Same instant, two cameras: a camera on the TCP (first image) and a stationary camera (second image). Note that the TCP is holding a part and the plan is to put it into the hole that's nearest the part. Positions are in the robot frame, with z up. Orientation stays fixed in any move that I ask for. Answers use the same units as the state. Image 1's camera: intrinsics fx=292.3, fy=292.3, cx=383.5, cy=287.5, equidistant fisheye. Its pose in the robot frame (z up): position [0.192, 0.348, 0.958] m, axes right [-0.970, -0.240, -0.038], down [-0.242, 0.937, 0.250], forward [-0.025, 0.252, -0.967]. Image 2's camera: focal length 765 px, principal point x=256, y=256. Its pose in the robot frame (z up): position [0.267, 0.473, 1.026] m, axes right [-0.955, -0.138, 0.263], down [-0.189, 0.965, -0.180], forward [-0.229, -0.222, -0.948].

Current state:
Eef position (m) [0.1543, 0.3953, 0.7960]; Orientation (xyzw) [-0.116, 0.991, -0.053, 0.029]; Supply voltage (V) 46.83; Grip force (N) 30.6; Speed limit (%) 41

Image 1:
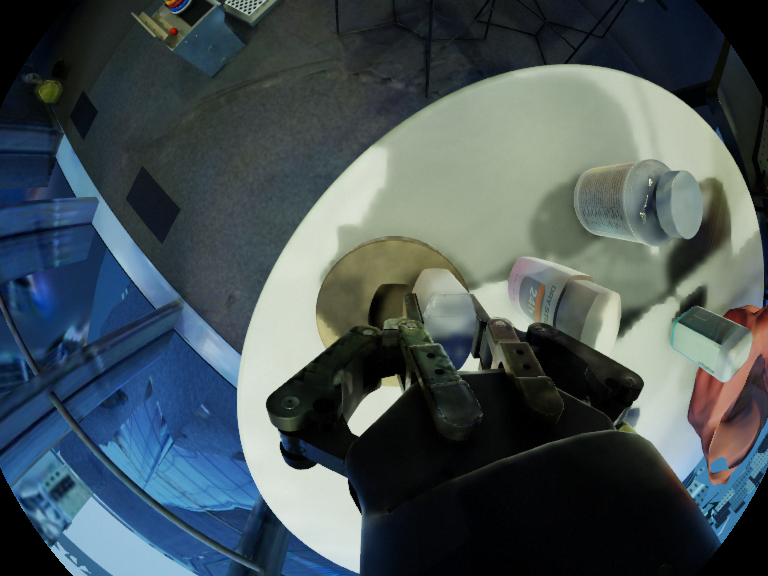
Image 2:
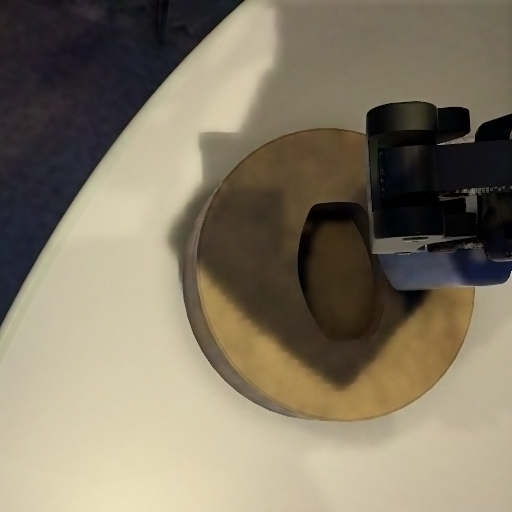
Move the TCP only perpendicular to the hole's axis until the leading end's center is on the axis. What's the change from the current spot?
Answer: [0.0207, 0.0188, 0.0000]
